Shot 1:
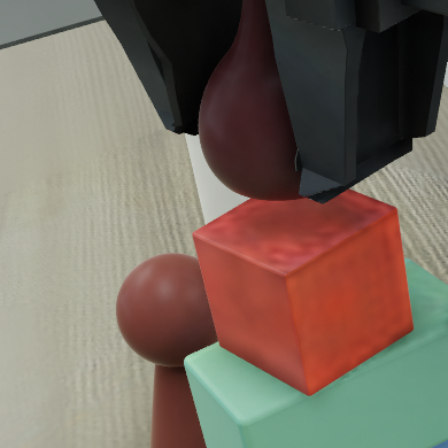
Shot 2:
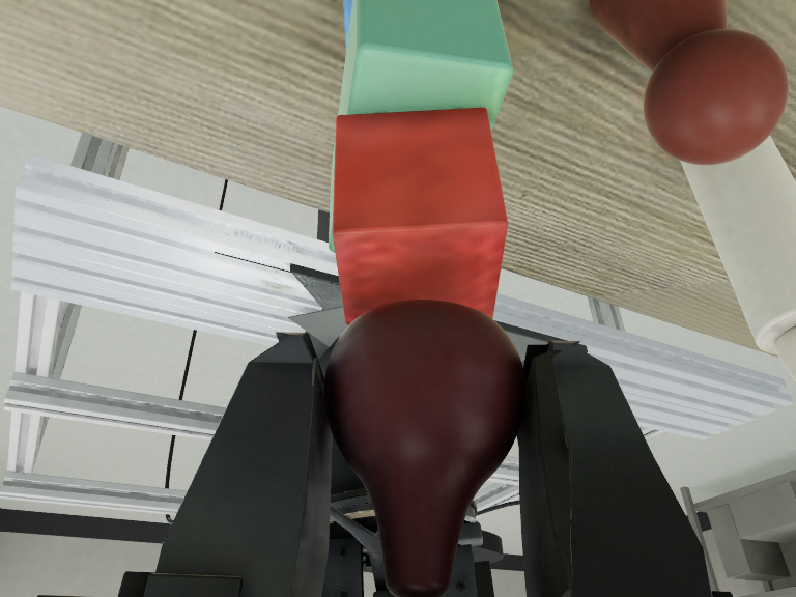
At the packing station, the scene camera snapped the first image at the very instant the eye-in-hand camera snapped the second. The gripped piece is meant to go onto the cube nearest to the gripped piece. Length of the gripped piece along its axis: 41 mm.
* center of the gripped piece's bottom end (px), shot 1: x=289, y=162
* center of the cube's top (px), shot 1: x=291, y=217
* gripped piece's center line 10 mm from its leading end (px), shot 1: x=285, y=116
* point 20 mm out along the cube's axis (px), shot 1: x=274, y=127
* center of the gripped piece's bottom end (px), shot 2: x=425, y=343
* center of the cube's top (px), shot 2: x=420, y=282
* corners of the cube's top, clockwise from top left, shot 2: x=330, y=231, x=514, y=225, x=493, y=323, x=344, y=328
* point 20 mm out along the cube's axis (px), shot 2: x=427, y=382
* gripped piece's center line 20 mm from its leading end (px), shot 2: x=421, y=455
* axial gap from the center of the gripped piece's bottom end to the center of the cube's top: 11 mm
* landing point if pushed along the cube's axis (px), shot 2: x=422, y=289
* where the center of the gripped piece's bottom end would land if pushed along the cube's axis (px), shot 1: x=298, y=212
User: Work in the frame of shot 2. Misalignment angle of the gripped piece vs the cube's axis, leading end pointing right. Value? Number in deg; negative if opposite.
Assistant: 5
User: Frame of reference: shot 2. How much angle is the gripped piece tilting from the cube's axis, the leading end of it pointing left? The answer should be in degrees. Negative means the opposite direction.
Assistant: -5
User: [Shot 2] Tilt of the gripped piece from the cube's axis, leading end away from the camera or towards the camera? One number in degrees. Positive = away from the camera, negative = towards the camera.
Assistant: 0
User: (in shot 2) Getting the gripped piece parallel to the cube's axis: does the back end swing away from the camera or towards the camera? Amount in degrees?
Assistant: 0°
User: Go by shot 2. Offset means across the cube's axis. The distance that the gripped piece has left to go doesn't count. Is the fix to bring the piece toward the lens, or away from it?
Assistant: Toward the lens, 2 mm.
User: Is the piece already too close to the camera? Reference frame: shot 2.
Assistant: No
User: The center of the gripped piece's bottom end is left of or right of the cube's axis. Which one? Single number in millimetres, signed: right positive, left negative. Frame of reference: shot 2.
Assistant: 0
